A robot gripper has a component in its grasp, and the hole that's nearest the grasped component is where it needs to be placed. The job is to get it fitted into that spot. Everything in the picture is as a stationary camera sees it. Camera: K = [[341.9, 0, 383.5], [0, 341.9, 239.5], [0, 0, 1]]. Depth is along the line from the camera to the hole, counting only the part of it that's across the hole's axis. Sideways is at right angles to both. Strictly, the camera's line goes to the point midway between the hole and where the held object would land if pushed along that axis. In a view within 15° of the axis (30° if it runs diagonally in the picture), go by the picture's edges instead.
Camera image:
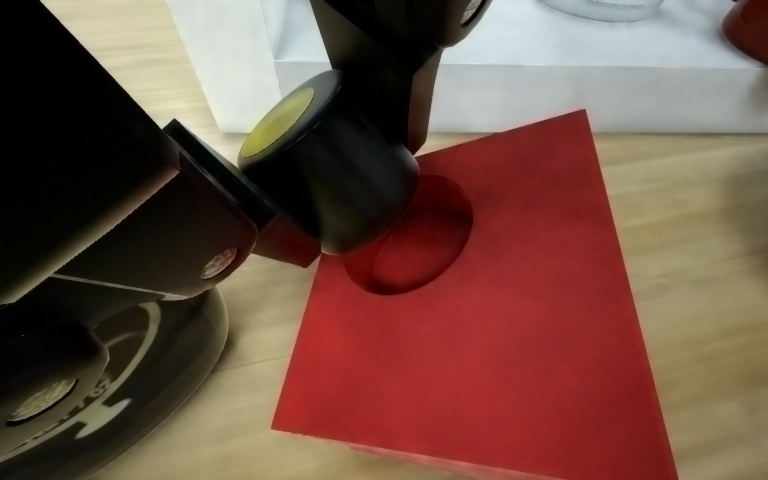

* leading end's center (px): (362, 200)
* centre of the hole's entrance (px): (402, 229)
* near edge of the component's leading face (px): (387, 232)
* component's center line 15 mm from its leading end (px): (322, 156)
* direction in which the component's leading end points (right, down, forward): [0.54, 0.57, 0.62]
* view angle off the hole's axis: 44.8 deg
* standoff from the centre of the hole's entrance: 0.0082 m
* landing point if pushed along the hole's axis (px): (378, 219)

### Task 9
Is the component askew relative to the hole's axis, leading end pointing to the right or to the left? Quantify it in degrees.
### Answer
1.8 deg right

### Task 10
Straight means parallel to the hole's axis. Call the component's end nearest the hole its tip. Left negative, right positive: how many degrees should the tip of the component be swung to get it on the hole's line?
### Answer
-1.8°

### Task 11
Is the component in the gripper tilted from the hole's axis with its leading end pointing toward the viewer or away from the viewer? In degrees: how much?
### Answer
6.0 deg toward

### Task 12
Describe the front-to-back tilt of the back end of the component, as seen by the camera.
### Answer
Leaning away from the camera

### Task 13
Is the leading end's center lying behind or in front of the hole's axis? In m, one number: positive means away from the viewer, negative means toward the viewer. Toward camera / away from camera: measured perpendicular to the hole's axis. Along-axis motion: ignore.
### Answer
0.0082

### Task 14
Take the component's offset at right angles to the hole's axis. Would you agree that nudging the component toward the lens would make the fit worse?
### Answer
No

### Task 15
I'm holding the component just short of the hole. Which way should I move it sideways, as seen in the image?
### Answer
Right.

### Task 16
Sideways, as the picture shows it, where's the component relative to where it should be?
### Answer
Too far left
